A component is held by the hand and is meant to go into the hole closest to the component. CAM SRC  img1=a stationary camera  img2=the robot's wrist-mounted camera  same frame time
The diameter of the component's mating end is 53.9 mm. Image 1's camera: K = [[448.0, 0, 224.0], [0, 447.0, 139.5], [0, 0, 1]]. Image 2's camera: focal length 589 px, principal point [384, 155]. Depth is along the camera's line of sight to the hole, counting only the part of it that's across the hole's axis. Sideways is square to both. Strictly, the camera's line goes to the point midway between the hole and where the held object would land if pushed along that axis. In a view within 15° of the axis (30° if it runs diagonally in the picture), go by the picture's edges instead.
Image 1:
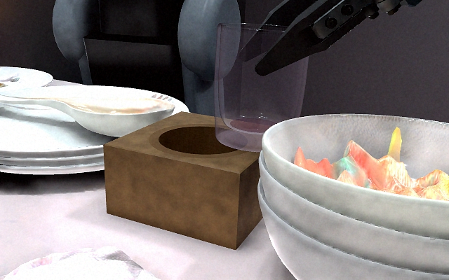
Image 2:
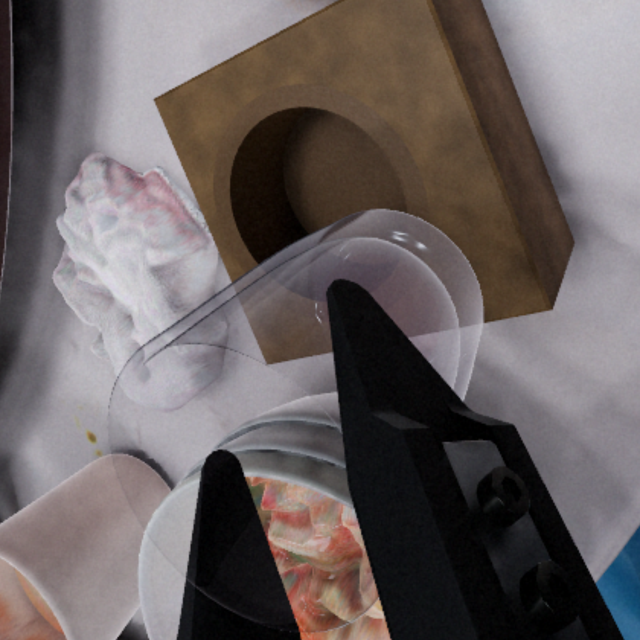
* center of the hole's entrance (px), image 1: [203, 139]
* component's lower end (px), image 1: [254, 139]
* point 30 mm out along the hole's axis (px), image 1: [204, 92]
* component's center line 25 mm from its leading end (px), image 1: [257, 100]
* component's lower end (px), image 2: [393, 295]
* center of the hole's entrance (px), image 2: [312, 208]
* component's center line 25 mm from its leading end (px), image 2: [352, 345]
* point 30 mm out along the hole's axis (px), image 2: [245, 247]
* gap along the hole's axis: 0.7 mm
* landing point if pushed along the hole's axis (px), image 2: [394, 294]
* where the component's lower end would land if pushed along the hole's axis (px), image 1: [254, 140]
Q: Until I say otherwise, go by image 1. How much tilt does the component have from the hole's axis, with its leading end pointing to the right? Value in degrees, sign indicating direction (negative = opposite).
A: -1
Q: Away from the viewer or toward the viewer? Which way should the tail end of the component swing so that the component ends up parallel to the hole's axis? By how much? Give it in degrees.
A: 1° toward
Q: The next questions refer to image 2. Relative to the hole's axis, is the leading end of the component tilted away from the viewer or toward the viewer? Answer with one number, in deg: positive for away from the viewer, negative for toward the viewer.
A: 1
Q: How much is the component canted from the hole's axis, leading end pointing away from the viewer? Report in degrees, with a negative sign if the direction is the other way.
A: 1
